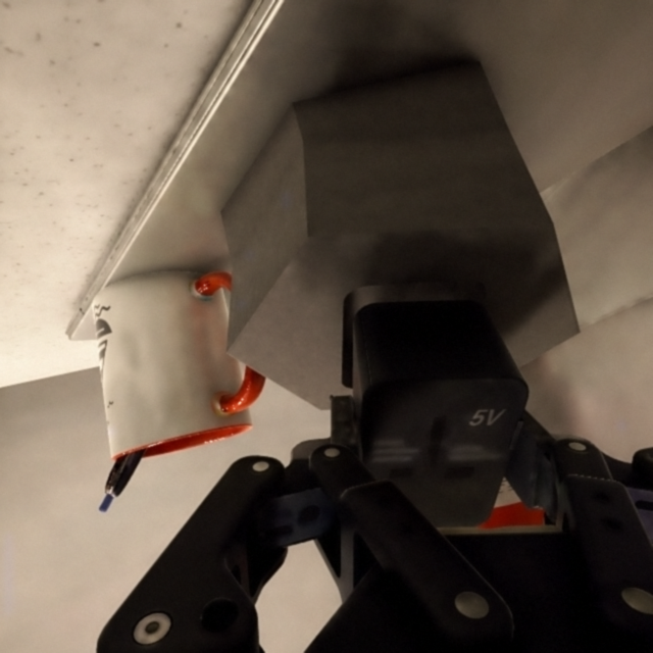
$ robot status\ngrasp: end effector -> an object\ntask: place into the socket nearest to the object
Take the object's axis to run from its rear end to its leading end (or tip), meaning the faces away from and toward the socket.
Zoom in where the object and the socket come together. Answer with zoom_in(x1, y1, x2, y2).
zoom_in(253, 160, 653, 560)
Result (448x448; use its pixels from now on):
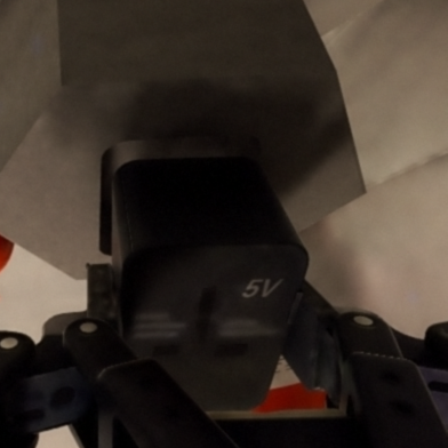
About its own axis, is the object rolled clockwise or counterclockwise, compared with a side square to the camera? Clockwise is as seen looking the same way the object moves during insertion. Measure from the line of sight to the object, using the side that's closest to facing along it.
clockwise
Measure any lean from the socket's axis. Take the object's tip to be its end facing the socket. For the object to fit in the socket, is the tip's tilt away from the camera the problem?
Yes
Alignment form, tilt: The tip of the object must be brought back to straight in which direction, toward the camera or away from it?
The tip must be brought back 21° toward the camera.
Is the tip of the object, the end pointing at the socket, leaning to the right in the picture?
No
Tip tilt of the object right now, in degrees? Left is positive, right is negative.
+2°
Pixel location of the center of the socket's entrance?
[169, 205]
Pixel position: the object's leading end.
[179, 248]
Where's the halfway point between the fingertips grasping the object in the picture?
[184, 287]
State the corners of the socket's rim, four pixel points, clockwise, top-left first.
[101, 142], [270, 132], [217, 250], [98, 257]
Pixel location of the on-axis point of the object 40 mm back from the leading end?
[202, 342]
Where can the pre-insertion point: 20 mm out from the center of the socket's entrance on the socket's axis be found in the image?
[178, 254]
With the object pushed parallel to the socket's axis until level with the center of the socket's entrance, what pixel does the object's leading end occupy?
[171, 205]
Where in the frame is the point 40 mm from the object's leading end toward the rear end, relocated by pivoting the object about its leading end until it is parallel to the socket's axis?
[200, 364]
